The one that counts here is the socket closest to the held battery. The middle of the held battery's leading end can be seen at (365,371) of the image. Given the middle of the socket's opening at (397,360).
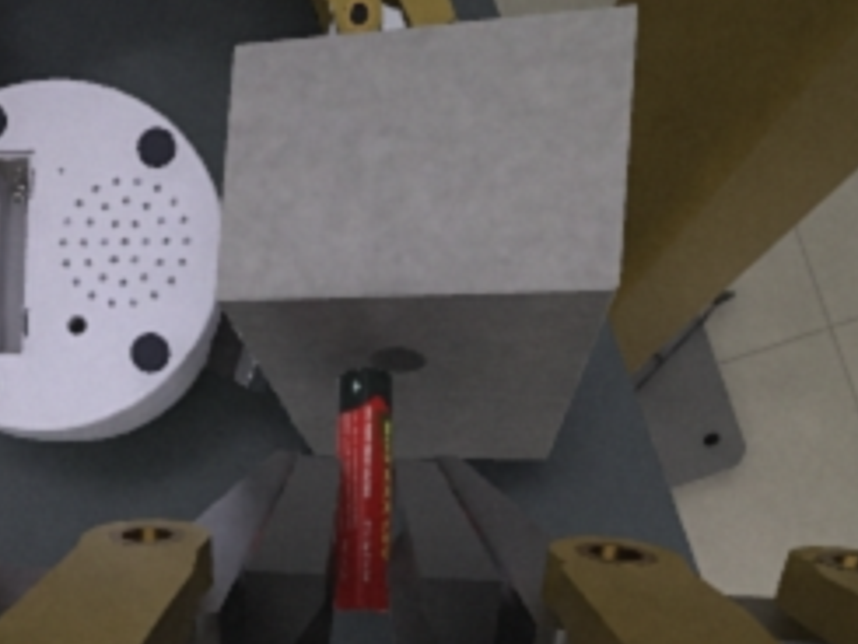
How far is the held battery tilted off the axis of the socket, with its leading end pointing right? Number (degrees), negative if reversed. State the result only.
-3
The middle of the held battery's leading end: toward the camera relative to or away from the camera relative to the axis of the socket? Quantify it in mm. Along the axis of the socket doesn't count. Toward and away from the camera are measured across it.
toward, 7.7 mm
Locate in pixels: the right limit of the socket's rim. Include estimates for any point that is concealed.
(426,362)
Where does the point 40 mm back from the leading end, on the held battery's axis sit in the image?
(361,588)
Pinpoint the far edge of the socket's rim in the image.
(395,372)
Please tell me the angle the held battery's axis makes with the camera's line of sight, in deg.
70 degrees
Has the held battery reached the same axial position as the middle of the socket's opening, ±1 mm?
no
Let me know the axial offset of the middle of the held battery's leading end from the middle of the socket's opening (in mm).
5.8 mm
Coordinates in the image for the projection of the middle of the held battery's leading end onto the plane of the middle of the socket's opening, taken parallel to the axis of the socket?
(367,340)
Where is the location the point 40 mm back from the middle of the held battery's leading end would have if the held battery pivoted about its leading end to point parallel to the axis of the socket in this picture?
(349,586)
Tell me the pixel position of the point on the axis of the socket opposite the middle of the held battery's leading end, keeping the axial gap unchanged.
(395,390)
